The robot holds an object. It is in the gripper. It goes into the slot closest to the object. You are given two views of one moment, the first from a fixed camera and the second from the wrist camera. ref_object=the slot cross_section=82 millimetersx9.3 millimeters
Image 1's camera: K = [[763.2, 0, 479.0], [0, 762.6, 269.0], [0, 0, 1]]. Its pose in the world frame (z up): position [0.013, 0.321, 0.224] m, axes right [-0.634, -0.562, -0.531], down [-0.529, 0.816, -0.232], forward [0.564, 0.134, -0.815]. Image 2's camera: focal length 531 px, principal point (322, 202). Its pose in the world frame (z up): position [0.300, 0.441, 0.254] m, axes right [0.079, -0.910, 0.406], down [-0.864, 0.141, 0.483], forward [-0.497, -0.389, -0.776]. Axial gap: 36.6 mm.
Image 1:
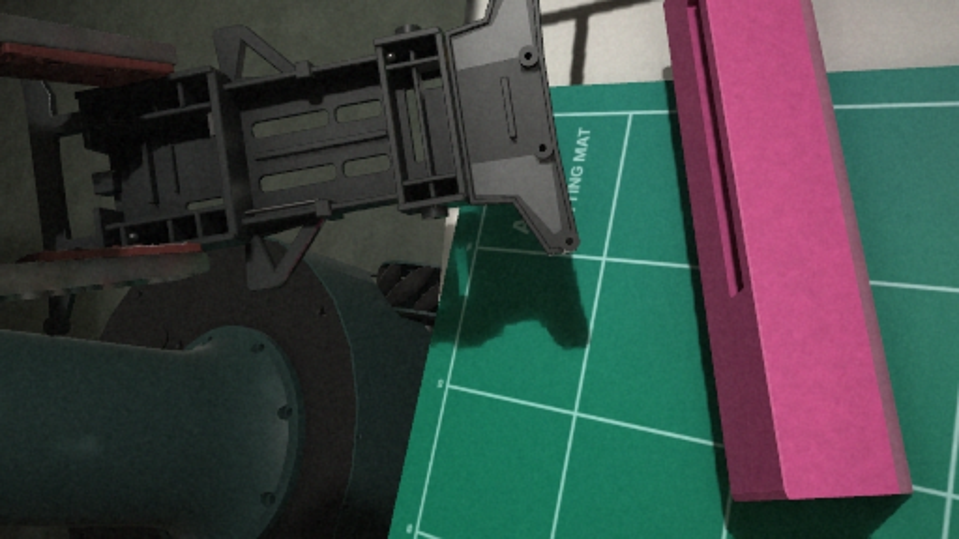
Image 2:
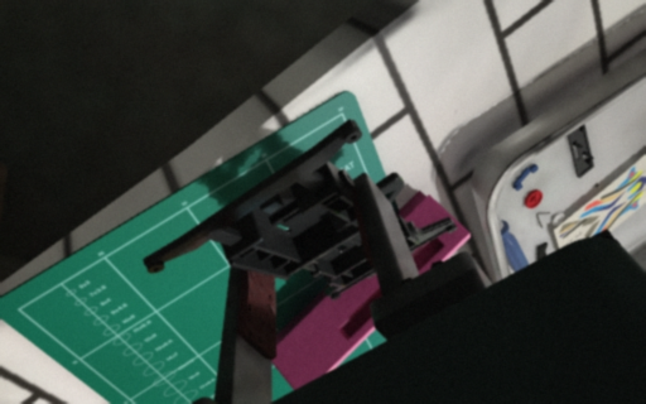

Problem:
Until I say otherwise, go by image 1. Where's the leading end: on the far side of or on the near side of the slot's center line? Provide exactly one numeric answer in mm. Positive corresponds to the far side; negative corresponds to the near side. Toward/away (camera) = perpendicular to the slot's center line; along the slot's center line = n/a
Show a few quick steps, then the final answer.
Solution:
Leading end at (558, 100), slot at (712, 133)
Gap along the axis ≈ 36.6 mm
Pushed straight in, it lands at (699, 95)
Its miss has a component of 14.1 px to the far side
Scale that way ≈ 1.28 px/mm
Offset = 14.1 / 1.28 = 11.0 mm
Final answer: 11.0
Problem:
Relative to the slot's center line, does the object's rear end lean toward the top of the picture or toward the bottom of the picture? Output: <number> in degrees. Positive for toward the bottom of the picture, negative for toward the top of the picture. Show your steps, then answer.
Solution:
Leading end at (558, 100)
50 mm back along its center line: (371, 134)
If it were straight, that would be at (363, 107)
The difference has a component of 27.6 px toward the bottom of the picture
At about 3.91 px/mm, that's 27.6 / 3.91 = 7.1 mm
Its rear end leans asin(7.1 / 50) = 8° that way, so its leading end points toward the top of the picture
Final answer: 8
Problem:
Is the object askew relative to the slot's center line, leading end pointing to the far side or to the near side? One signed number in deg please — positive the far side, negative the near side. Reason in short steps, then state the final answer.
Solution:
If it were straight, the object would be seen about 82° from end-on
It's seen about 90° from end-on
Its rear end leans 90 - 82 = 8° to the far side, so its leading end points to the near side
Final answer: -8
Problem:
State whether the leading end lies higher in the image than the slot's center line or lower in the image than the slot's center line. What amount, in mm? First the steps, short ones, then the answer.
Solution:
Leading end at (558, 100), slot at (712, 133)
Gap along the axis ≈ 36.6 mm
Pushed straight in, it lands at (699, 95)
Its miss has a component of 38.9 px toward the top of the picture
Scale that way ≈ 4.04 px/mm
Offset = 38.9 / 4.04 = 9.6 mm
Final answer: Higher, 9.6 mm
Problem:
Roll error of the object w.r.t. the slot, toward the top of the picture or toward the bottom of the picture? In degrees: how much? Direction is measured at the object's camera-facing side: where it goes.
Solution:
Down, 15 degrees
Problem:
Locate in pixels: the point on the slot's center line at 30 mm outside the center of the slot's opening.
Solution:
(591, 138)
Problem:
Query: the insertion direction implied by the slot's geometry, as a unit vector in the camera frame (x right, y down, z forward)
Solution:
[1.00, -0.04, 0.02]
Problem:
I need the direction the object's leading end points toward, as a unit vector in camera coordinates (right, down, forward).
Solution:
[0.98, -0.15, -0.13]
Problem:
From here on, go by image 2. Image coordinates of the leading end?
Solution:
(391, 261)
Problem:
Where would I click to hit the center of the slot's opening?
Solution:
(390, 287)
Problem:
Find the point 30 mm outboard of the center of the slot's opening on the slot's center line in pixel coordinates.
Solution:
(382, 286)
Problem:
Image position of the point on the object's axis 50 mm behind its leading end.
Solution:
(357, 244)
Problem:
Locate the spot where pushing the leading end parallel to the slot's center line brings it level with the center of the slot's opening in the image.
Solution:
(400, 265)
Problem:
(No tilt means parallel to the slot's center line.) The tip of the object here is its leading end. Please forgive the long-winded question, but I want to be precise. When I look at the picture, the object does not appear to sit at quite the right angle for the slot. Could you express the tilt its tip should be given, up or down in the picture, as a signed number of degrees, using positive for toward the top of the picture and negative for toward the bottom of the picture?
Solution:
+5°
